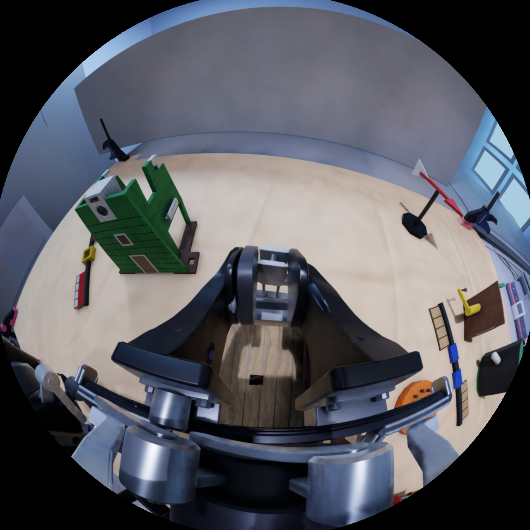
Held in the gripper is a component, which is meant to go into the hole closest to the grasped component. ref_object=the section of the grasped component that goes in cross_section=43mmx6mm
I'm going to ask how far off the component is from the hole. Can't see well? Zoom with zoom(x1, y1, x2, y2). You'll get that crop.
zoom(220, 240, 320, 340)
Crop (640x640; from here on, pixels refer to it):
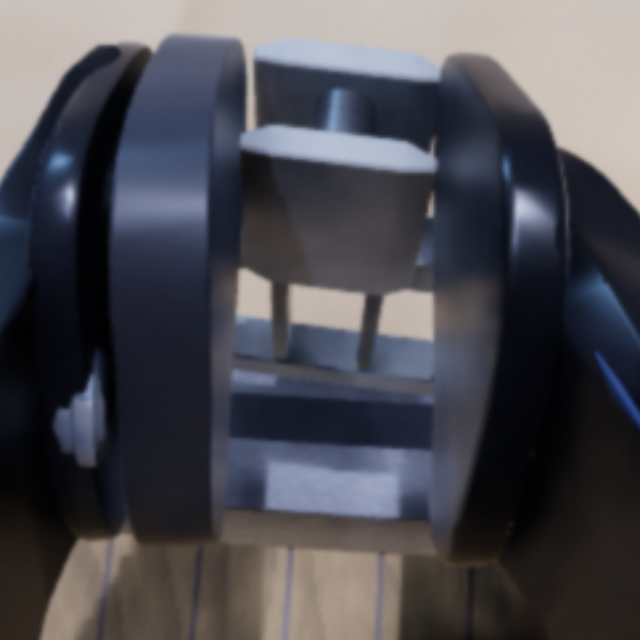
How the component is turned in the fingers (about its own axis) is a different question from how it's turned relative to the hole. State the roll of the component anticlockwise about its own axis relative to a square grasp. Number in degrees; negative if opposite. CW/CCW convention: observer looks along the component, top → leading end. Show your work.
Across its leading end, its midline runs from x=174, y=351 to x=468, y=390
Square in the fingers, that would run from x=172, y=363 to x=468, y=378
So it's rolled about 5° clockwise
Answer: -5
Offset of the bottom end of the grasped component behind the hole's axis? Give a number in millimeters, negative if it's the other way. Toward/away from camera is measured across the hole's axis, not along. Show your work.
Leading end at x=321, y=371, hole at x=330, y=421
Gap along the axis ≈ 14.1 mm
Pushed straight in, it lands at x=318, y=406
Its miss has a component of 14.2 px away from the viewer
Scale that way ≈ 6.34 px/mm
Offset = 14.2 / 6.34 = 2.2 mm
Answer: +2.2
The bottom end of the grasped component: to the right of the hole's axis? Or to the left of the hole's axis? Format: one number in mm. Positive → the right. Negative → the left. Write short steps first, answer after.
Leading end at x=321, y=371, hole at x=330, y=421
Gap along the axis ≈ 14.1 mm
Pushed straight in, it lands at x=318, y=406
Its miss has a component of 13.4 px to the left
Scale that way ≈ 6.74 px/mm
Offset = 13.4 / 6.74 = 2.0 mm
Answer: -2.0
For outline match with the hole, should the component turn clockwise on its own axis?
No
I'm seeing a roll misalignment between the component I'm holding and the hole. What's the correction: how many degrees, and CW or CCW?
4° CCW
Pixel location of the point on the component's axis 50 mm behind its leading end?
x=336, y=189
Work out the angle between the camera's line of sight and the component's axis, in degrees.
21°
